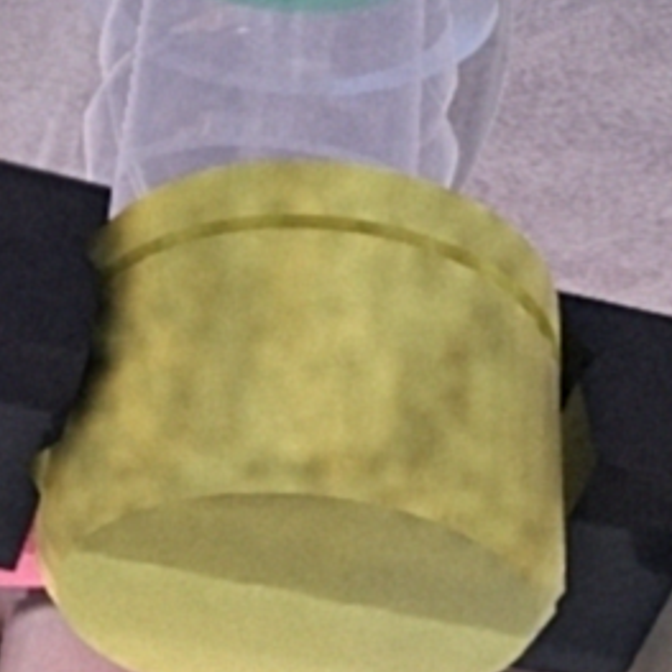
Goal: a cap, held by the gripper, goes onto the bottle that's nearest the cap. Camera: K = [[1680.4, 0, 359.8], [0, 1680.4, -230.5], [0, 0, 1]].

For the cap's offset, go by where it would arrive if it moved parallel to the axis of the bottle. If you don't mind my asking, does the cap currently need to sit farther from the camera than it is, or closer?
farther
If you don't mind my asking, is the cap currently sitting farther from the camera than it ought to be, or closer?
closer
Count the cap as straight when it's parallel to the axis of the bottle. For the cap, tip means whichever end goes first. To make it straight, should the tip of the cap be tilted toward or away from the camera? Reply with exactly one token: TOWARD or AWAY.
TOWARD
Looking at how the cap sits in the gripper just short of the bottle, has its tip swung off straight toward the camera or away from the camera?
Its tip has swung 14° away from the camera.
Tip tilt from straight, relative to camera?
14° away from the camera.
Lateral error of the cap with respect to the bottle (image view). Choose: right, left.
Right
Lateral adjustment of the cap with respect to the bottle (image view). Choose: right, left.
Left
